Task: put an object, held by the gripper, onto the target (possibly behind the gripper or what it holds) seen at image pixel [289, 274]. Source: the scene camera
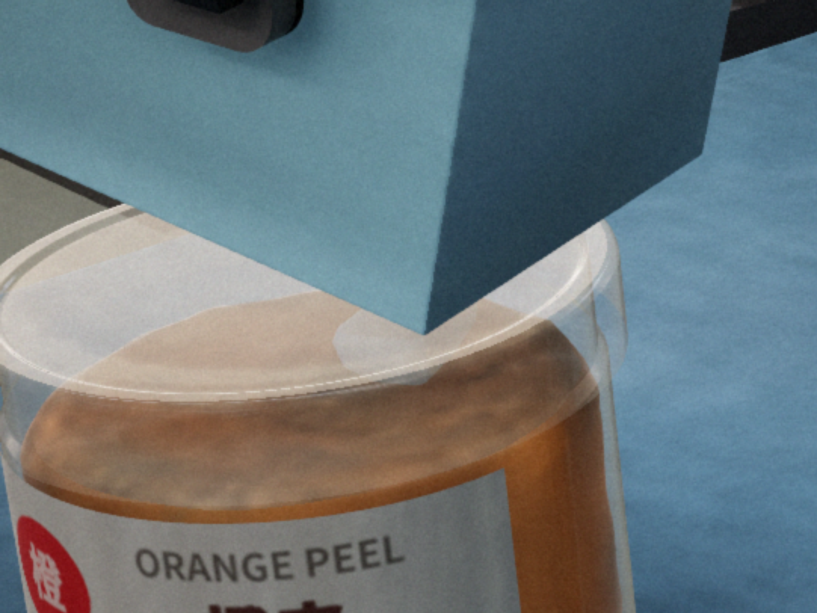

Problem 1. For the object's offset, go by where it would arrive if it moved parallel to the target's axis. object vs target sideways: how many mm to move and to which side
9.7 mm, left
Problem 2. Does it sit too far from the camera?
Yes.
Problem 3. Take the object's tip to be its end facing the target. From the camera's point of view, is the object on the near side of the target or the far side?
The far side.
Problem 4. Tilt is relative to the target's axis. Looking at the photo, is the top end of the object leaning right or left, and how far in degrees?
Right, 14°
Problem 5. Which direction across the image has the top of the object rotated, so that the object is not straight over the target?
Right
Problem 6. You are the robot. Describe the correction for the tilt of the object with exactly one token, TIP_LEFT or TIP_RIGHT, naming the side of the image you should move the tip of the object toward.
TIP_RIGHT
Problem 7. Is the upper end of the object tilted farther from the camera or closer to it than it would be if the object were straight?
closer
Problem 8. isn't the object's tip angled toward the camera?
no
